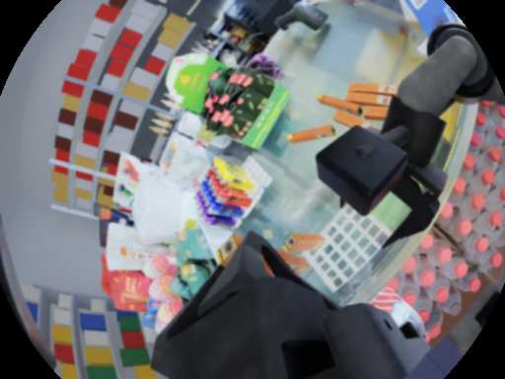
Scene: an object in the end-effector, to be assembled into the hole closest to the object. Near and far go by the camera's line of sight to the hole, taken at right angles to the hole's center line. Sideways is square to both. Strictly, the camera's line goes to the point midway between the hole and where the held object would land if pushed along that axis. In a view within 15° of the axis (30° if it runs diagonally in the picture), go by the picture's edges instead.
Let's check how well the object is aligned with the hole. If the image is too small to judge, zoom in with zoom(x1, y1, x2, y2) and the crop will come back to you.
zoom(220, 200, 360, 340)
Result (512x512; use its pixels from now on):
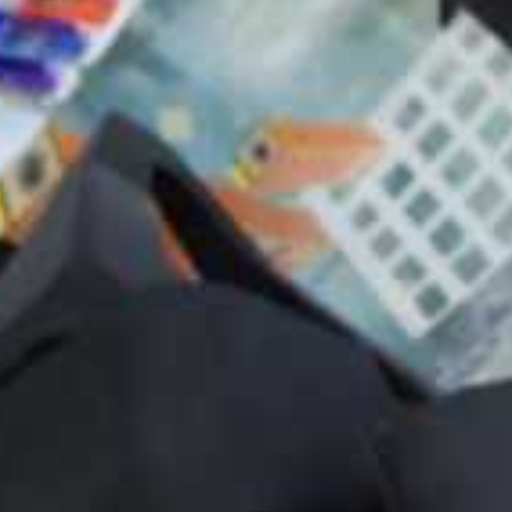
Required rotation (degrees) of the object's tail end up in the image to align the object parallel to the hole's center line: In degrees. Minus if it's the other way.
-12.7
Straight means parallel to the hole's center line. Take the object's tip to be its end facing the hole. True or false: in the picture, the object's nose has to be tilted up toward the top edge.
True
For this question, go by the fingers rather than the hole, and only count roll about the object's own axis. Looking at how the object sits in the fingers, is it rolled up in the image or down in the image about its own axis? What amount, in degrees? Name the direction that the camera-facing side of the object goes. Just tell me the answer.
down, 1.0 degrees
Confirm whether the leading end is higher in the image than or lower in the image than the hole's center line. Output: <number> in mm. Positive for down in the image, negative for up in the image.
2.7
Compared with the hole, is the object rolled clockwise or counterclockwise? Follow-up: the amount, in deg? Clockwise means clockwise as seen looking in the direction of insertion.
clockwise, 1.2 degrees
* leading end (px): [292, 250]
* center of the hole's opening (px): [411, 210]
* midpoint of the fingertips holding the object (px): [101, 167]
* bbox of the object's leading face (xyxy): [256, 210, 330, 290]
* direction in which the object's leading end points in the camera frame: [0.69, 0.43, 0.58]
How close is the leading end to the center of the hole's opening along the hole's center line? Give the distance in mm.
Can't tell exactly at this size: roughly 72 to 97 mm. A closer look would settle it.
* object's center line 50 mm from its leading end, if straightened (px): [148, 279]
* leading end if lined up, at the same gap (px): [285, 240]
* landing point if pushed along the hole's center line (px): [417, 217]
